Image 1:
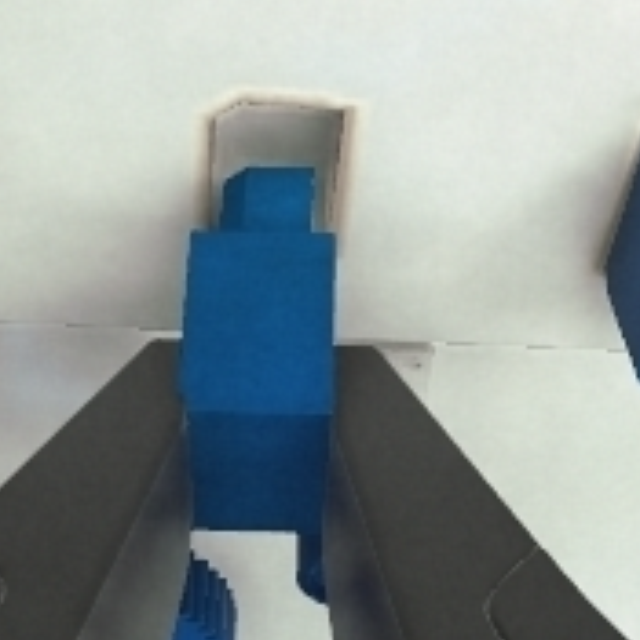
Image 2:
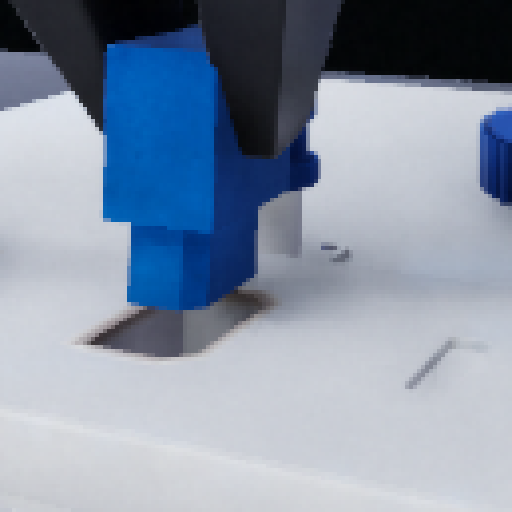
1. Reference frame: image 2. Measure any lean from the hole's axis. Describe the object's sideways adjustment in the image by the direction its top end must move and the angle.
Left, 2°

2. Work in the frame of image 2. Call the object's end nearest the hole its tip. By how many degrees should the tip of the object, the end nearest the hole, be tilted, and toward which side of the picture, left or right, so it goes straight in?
2° to the right

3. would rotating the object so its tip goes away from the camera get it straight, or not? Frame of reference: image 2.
yes

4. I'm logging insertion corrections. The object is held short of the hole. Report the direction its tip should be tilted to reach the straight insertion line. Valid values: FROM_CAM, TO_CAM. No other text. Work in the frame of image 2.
FROM_CAM

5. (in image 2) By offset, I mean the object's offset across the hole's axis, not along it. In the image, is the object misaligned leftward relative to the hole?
No

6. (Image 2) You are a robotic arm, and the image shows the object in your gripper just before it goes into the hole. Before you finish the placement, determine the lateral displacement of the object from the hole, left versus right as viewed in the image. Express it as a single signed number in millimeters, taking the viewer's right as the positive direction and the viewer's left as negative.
+1.5 mm

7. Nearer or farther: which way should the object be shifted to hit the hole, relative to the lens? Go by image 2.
Nearer

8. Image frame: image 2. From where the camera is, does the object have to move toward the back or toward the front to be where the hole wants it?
front
